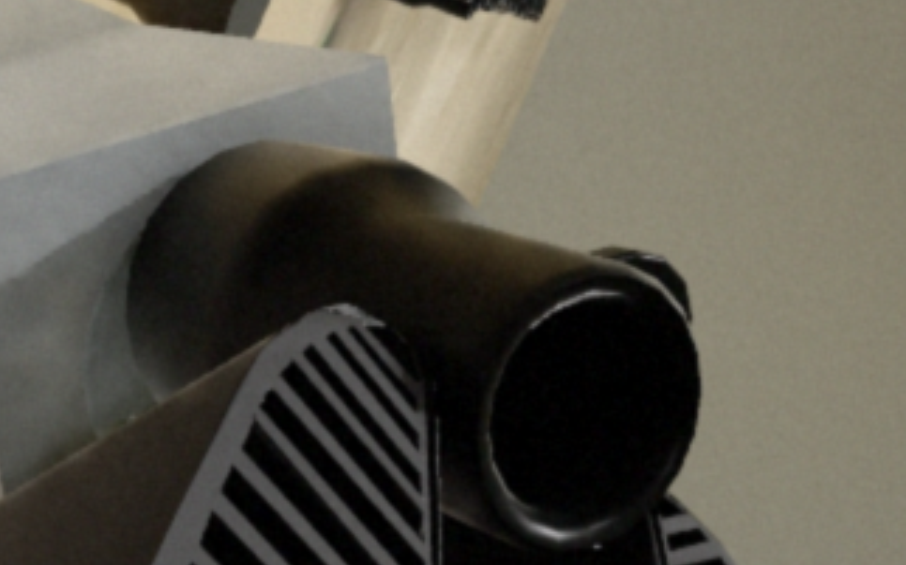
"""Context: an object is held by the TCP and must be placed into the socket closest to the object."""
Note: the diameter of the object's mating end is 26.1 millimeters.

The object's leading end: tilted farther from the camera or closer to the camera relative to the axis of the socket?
farther
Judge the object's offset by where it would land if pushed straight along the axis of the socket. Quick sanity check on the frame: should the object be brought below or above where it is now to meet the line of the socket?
Below
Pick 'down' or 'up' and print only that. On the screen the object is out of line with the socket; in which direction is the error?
up
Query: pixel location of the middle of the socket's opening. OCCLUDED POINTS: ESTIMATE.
(224, 348)
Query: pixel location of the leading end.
(268, 295)
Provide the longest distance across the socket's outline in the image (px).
320 px
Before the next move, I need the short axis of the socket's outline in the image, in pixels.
255 px
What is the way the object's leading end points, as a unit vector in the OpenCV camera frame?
[-0.45, -0.18, 0.87]
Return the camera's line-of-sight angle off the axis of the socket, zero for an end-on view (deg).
37.1°
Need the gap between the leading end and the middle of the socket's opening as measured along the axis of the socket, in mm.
2.5 mm
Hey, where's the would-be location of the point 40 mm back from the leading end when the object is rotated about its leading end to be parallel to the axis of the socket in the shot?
(635, 430)
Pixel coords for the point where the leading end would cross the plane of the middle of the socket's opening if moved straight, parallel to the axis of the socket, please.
(252, 289)
